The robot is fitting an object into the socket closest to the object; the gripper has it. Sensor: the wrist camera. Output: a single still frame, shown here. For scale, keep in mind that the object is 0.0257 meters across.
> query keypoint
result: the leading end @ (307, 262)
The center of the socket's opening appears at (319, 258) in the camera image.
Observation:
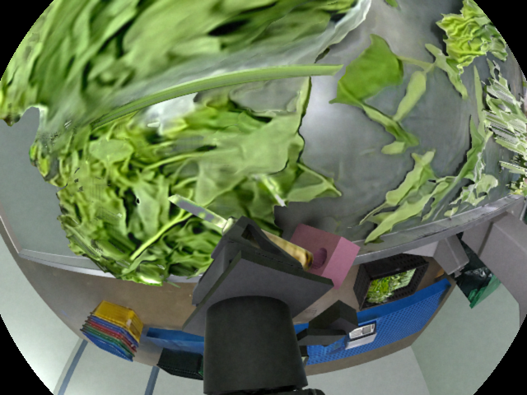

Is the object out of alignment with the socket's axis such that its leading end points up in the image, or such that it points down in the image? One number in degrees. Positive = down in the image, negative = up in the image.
-0.7

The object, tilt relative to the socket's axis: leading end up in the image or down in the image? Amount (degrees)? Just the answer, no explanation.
0.7 degrees up

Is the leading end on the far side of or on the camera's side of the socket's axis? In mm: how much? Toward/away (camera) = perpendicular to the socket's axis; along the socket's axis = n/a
4.5 mm to the far side

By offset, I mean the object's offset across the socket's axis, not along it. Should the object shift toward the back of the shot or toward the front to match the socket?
Toward the front

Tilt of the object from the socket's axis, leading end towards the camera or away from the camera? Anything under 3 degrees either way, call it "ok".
ok

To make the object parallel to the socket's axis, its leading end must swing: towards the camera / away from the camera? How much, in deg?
1.5 degrees away
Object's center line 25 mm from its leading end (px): (289, 255)
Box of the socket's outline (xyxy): [311, 247, 327, 269]
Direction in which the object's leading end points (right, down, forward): [0.87, 0.46, 0.19]
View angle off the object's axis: 59.3 degrees
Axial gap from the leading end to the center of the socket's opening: 8.4 mm
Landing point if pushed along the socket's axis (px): (313, 265)
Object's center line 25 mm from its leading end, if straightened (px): (290, 255)
